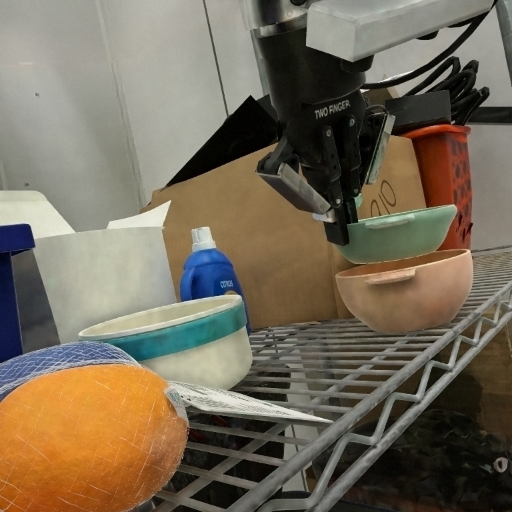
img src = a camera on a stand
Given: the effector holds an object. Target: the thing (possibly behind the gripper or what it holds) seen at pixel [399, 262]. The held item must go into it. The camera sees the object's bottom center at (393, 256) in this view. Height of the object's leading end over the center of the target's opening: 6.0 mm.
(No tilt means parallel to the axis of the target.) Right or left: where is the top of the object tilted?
right
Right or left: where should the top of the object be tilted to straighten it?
left
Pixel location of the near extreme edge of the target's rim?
(401, 269)
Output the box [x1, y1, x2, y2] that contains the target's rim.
[337, 249, 467, 276]
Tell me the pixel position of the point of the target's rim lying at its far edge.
(398, 257)
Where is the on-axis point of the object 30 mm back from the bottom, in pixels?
(388, 224)
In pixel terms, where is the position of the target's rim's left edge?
(337, 274)
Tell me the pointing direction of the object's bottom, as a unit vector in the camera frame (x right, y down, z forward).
[0.18, 0.98, 0.05]
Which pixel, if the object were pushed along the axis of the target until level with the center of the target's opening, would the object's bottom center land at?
(395, 262)
